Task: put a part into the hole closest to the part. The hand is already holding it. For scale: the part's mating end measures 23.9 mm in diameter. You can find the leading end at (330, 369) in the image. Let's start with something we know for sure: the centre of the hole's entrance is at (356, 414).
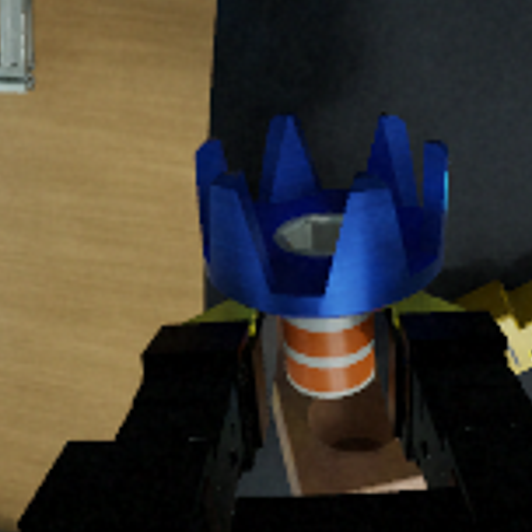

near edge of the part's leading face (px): (331, 398)
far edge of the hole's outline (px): (355, 380)
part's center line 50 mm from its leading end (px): (321, 198)
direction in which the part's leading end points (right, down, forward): [0.02, 0.89, 0.46]
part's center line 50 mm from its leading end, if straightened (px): (323, 209)
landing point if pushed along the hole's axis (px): (333, 411)

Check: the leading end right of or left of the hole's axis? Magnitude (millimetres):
left, 6.8 mm

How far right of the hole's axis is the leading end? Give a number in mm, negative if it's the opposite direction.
-6.8

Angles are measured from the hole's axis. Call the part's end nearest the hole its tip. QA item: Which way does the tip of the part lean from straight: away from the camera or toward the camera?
The tip leans 6° toward the camera.

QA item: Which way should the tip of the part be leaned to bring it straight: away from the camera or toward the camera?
The tip should be leaned 6° away from the camera.

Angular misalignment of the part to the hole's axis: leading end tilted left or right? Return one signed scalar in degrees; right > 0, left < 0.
0
